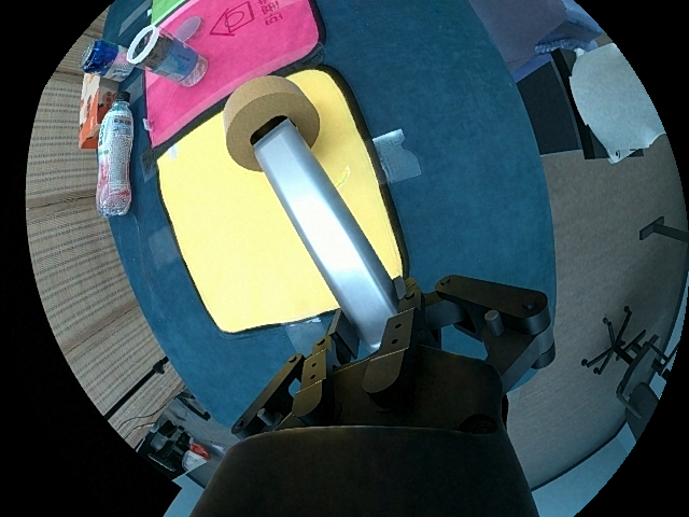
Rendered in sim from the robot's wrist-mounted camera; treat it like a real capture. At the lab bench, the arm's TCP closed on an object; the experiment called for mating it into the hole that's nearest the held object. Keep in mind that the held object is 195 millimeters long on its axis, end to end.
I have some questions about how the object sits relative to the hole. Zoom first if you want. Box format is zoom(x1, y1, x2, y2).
zoom(170, 40, 410, 280)
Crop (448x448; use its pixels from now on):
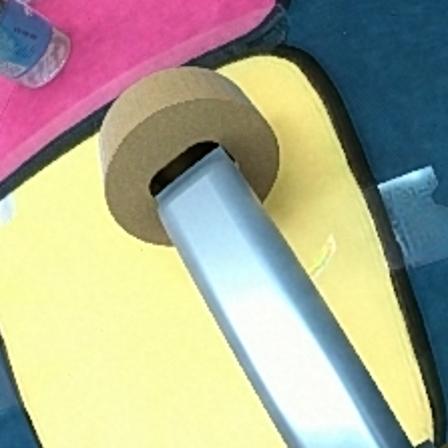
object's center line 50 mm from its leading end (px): (237, 255)
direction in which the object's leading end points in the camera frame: [-0.51, -0.86, 0.07]
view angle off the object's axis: 51 degrees
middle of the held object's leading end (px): (186, 170)

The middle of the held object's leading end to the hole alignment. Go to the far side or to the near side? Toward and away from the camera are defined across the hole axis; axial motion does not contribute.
far side

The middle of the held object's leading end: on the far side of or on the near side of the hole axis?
near side

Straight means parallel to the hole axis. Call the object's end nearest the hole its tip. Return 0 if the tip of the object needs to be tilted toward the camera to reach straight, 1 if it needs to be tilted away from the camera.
1

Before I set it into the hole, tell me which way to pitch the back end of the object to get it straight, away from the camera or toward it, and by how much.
Toward the camera by 17°

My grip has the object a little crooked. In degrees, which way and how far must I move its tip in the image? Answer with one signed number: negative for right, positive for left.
-6°

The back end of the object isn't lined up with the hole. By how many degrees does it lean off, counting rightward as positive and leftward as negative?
+6°
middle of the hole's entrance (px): (194, 178)
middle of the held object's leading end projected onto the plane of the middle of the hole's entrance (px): (186, 168)
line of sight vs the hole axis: 35 degrees
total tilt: 18 degrees
